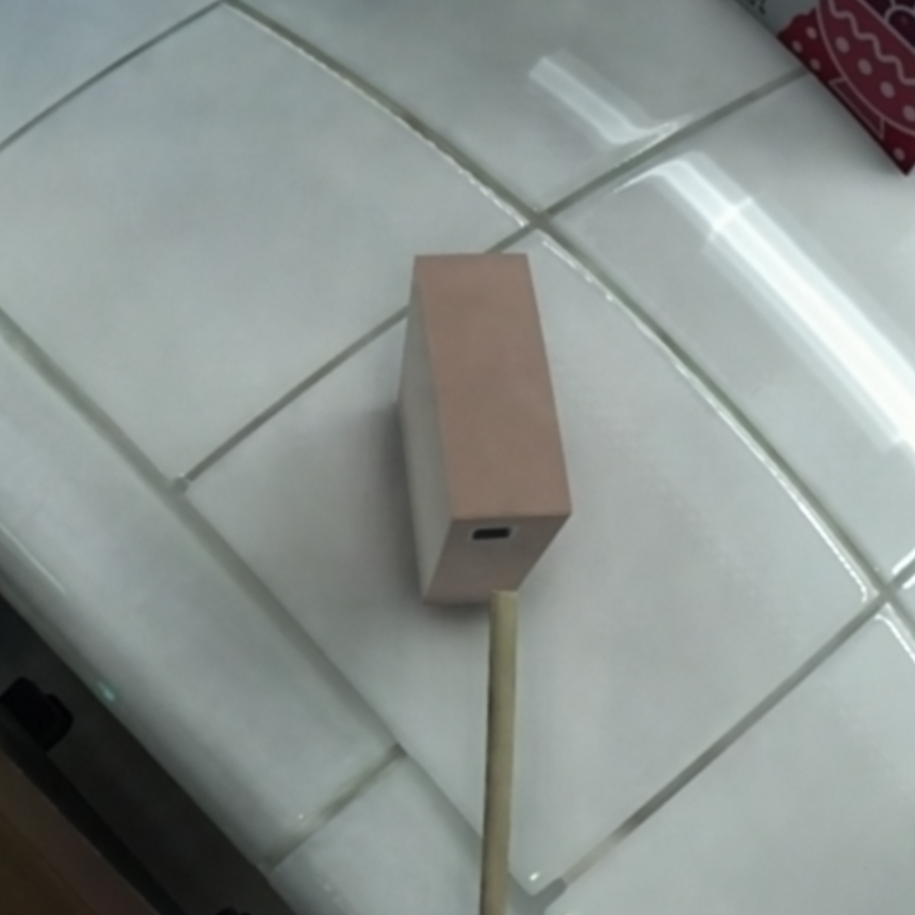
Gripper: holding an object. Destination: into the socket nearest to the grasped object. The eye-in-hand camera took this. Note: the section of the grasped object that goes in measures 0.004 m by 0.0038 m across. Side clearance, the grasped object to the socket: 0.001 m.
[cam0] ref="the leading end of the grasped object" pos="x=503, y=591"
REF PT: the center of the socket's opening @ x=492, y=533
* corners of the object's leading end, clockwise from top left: x=490, y=591, x=515, y=592, x=518, y=592, x=492, y=591
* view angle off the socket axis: 73°
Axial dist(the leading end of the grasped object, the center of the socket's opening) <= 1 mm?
no
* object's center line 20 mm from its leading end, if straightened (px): x=518, y=724
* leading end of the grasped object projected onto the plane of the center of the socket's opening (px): x=496, y=533
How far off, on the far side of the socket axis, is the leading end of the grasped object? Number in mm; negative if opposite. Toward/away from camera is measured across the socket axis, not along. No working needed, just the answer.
0.3
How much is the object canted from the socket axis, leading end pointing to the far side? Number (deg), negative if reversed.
-15
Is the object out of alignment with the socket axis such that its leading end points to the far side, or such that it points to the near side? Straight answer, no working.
near side
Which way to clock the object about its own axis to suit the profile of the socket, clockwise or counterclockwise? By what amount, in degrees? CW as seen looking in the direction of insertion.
Unclear from this view: probably between 29° clockwise and 4° counterclockwise. I'd look again from closer, or from another side.
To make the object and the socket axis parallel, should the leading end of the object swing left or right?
left
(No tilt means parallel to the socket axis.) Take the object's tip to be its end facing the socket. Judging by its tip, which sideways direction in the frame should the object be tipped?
Left
